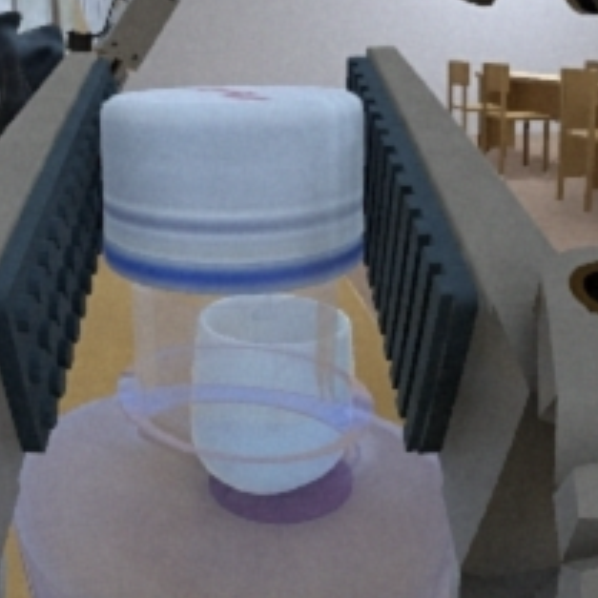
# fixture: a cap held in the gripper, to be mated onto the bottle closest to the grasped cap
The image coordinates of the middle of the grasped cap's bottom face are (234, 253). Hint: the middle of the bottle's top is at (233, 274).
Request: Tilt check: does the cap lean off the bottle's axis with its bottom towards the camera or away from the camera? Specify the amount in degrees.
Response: 0°
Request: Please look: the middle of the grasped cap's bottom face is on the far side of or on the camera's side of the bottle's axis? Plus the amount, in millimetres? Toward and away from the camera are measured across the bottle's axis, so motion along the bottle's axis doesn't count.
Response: 1.6 mm to the camera's side
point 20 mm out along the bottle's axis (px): (231, 125)
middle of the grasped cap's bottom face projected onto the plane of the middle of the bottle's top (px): (234, 278)
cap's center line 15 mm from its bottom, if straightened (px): (232, 139)
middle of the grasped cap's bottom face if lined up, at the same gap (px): (233, 249)
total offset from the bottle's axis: 1.6 mm
